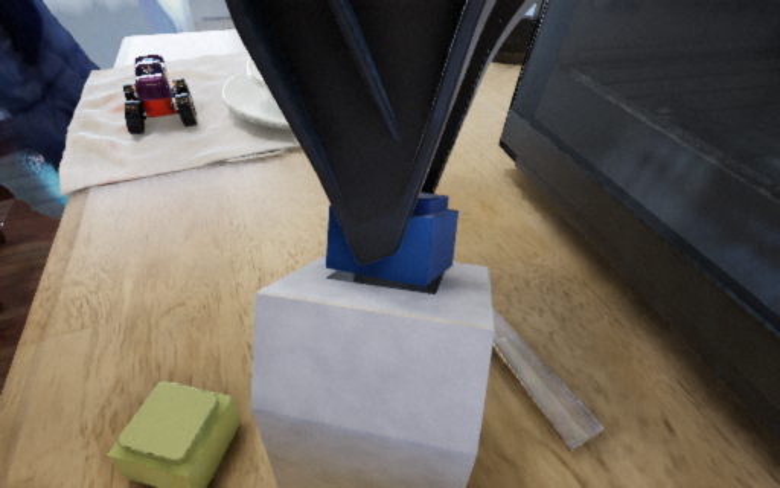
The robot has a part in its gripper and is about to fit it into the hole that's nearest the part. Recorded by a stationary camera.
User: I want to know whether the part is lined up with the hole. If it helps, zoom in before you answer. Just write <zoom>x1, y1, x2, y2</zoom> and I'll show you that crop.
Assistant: <zoom>210, 170, 430, 390</zoom>
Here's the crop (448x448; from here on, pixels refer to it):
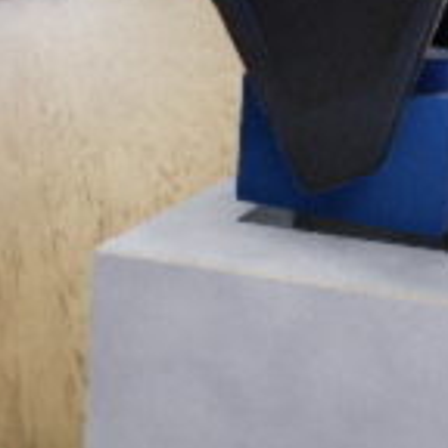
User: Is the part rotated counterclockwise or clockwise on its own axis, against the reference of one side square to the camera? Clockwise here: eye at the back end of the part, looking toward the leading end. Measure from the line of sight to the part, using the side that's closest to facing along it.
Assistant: Clockwise
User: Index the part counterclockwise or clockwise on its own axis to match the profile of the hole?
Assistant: Counterclockwise
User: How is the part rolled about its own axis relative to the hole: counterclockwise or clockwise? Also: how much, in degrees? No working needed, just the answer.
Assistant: 10.3° clockwise
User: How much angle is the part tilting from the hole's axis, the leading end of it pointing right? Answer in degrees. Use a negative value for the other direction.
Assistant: 0.5
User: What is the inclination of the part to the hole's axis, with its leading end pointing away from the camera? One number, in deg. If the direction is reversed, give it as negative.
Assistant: 0.2
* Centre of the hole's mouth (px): (368, 211)
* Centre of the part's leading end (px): (373, 197)
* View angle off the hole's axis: 76.0°
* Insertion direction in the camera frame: [-0.09, 0.98, 0.18]
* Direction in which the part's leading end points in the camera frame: [-0.08, 0.98, 0.18]
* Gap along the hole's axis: 2 mm
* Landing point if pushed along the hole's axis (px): (371, 211)
